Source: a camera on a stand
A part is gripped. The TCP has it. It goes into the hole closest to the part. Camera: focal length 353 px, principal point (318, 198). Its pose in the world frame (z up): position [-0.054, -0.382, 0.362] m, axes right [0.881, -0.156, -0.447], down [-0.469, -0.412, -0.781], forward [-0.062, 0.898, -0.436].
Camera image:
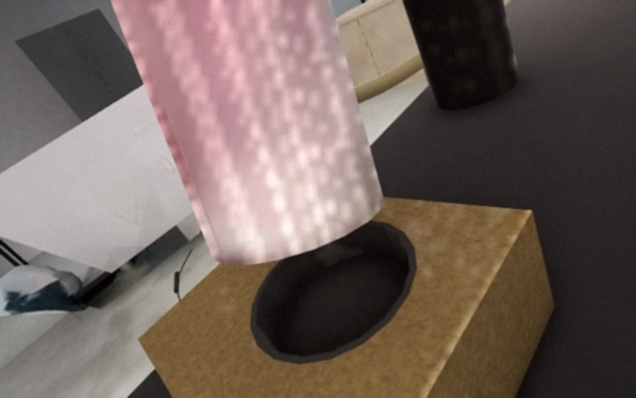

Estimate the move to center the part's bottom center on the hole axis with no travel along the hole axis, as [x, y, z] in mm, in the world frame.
[-0.8, -1.9, 0.0]
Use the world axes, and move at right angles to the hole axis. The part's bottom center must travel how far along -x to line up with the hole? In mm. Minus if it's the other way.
1
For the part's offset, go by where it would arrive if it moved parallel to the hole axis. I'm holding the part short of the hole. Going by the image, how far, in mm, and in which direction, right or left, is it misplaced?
1 mm, right
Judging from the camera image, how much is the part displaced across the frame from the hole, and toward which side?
1 mm toward the right
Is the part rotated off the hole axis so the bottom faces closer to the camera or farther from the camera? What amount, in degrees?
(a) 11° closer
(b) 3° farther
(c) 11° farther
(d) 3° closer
a
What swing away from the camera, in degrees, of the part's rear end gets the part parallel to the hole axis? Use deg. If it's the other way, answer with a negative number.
-11
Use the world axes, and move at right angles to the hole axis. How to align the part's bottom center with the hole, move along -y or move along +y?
-y
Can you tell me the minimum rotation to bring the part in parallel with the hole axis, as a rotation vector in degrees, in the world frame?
[13, -11, 0]
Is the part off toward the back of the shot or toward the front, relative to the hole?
Toward the back
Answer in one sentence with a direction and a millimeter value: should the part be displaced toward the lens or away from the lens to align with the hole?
It should be displaced 2 mm toward the lens.
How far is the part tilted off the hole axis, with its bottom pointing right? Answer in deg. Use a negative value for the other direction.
-13
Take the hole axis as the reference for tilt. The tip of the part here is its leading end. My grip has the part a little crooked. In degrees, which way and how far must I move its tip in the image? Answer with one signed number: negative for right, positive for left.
-13°
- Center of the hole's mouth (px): (328, 279)
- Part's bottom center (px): (297, 221)
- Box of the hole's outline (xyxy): [256, 224, 408, 355]
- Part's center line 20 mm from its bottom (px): (269, 137)
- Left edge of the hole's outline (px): (256, 326)
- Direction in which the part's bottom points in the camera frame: [0.29, 0.93, 0.23]
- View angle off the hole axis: 52°
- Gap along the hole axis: 17 mm
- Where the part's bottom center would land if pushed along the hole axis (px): (329, 273)
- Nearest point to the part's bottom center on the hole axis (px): (294, 227)
